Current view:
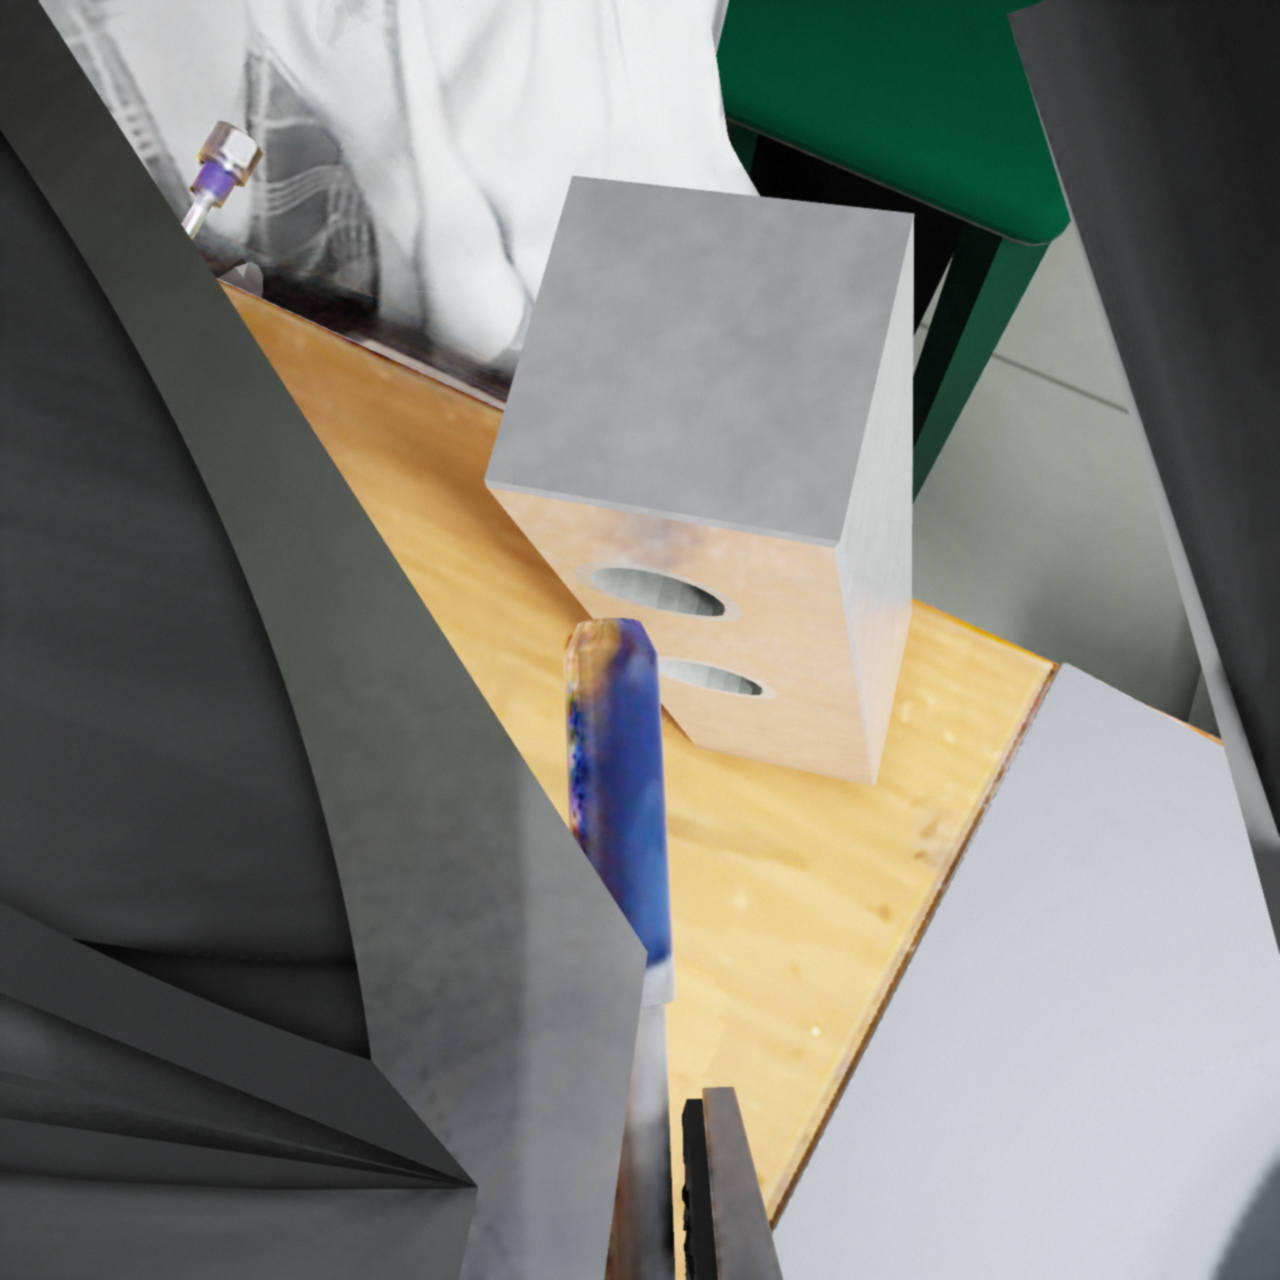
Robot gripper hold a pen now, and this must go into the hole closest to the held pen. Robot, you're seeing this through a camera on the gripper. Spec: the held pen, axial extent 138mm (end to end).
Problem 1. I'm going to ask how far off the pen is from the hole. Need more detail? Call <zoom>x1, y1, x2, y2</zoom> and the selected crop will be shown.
<zoom>320, 400, 940, 1020</zoom>
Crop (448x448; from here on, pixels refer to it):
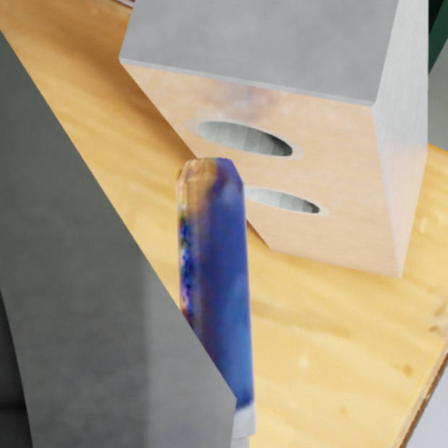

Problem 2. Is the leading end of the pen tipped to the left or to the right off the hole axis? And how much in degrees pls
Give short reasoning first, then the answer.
Leading end at (209, 160)
30 mm back along its center line: (215, 334)
If it were straight, that would be at (165, 329)
The difference has a component of 50.3 px to the right
At about 5.92 px/mm, that's 50.3 / 5.92 = 8.5 mm
Its tail end leans asin(8.5 / 30) = 16° that way, so its leading end points to the left
Final answer: Left, 16°

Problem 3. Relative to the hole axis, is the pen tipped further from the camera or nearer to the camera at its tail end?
Further

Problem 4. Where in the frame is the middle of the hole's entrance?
(244, 139)

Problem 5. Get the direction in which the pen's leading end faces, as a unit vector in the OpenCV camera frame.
[-0.04, -0.99, 0.12]

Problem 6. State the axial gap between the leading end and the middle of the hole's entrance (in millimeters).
5.1 mm

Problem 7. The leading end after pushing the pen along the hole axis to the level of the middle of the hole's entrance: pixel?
(216, 133)

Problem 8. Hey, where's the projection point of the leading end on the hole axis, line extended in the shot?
(237, 167)
